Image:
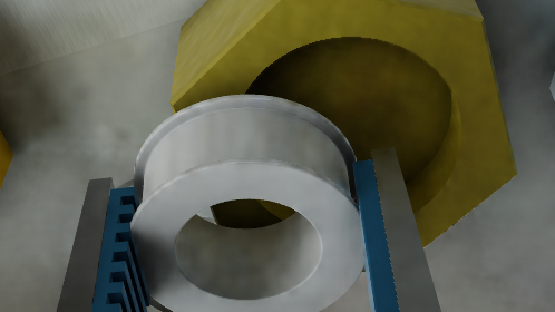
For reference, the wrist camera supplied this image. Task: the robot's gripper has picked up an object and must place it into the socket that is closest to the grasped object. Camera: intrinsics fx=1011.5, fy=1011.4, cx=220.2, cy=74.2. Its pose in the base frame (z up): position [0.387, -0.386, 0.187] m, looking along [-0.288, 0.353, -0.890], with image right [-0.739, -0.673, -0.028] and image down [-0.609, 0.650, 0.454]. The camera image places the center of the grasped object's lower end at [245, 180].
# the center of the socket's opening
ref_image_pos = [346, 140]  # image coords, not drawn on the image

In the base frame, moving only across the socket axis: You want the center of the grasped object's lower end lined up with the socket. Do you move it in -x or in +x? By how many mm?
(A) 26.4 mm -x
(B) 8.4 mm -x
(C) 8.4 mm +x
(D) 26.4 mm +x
B
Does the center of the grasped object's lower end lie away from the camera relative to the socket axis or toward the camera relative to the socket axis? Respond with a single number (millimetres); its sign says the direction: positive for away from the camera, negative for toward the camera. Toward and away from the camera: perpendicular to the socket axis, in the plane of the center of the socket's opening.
3.9
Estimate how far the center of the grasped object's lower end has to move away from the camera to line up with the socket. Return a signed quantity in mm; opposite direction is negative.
-3.9
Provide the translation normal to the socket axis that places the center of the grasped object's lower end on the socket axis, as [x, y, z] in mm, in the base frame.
[-8.4, -15.1, 0.0]
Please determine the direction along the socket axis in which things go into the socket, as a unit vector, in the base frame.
[0.00, 0.00, -1.00]
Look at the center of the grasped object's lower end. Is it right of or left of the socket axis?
Left
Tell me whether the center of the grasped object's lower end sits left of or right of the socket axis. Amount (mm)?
Left, 16.8 mm
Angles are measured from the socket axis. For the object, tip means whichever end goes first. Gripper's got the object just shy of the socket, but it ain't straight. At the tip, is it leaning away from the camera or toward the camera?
Toward
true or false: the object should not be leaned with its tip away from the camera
false
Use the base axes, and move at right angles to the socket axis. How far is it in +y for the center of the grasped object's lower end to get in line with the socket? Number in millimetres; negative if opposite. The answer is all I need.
-15.1
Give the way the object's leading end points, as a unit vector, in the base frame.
[0.14, -0.12, -0.98]
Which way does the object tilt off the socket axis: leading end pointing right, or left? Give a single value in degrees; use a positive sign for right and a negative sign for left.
-1
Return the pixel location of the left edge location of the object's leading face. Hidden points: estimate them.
[134, 188]
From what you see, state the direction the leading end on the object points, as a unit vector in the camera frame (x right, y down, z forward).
[0.00, -0.61, 0.79]
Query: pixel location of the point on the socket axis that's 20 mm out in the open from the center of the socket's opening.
[357, 210]
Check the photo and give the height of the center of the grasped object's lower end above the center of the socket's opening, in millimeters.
4.0 mm
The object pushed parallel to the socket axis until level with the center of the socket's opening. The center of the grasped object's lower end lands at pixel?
[245, 167]
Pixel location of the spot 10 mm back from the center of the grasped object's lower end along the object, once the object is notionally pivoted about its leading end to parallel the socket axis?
[245, 216]
